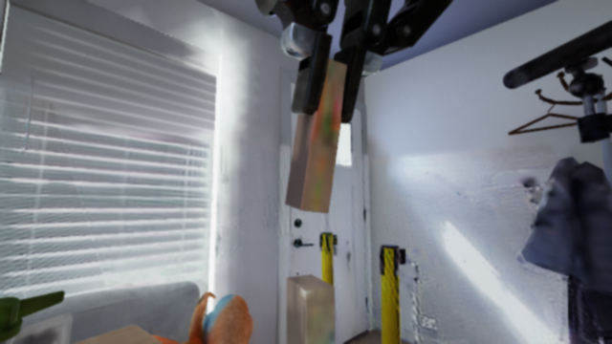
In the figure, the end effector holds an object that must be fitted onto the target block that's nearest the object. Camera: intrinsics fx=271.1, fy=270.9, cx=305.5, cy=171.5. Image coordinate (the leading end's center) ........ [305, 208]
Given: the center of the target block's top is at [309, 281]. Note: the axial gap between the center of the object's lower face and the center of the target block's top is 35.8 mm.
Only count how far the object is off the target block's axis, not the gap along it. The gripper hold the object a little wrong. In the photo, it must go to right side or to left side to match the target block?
Right side
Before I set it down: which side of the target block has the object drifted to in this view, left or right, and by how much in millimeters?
Left, 2 millimeters
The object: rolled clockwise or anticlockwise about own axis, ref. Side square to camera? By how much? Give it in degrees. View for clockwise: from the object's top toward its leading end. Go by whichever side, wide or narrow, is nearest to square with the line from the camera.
anticlockwise, 23.3°
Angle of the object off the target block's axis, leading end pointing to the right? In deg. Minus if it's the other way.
-8.7
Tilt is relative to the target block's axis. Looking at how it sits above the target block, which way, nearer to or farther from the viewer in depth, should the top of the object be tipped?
Away from the viewer
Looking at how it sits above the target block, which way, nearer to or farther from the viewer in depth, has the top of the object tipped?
Toward the viewer
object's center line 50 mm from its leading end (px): [319, 115]
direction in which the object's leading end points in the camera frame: [-0.15, 0.99, -0.05]
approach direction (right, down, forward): [0.00, 0.99, -0.12]
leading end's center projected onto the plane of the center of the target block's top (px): [305, 279]
